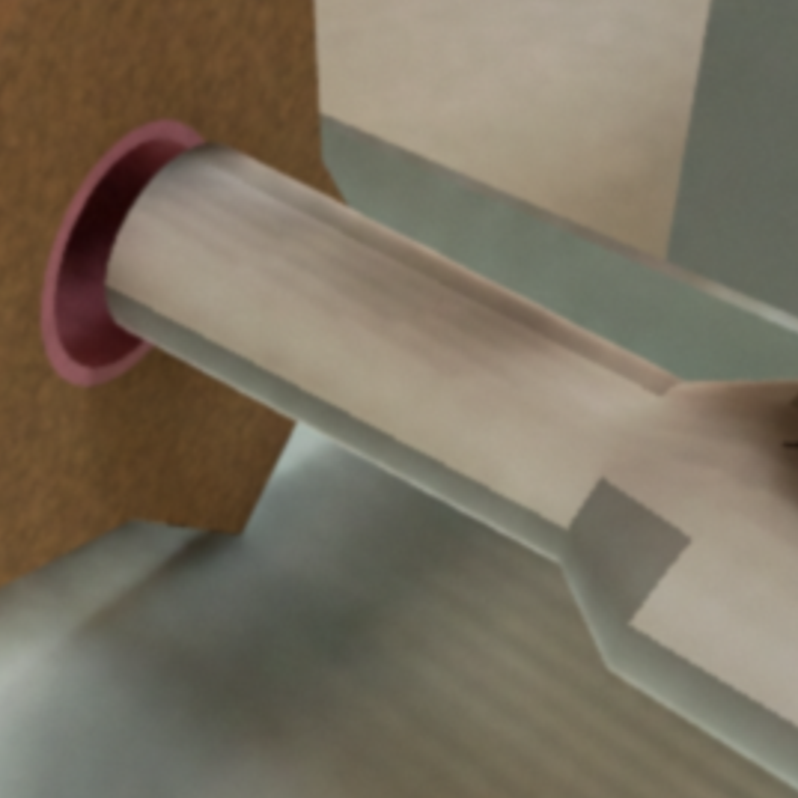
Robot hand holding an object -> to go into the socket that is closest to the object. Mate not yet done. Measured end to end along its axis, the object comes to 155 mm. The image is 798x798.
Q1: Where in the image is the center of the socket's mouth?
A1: (134, 252)
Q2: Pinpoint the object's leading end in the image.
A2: (175, 235)
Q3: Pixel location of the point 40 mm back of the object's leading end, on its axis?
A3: (635, 488)
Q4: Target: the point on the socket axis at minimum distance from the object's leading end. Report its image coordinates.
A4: (160, 263)
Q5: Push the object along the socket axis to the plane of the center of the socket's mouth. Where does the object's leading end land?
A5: (149, 224)
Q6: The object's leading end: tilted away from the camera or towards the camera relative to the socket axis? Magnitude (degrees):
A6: away, 1°
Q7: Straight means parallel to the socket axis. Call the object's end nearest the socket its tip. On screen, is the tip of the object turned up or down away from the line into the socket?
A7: up
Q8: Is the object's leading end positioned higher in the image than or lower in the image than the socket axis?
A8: higher
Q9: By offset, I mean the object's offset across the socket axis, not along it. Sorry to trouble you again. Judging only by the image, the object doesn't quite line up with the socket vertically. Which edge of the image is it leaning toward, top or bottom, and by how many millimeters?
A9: Top, 2.4 mm
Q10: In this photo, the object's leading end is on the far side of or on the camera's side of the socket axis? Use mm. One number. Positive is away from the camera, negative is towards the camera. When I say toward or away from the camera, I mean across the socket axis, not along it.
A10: 0.4
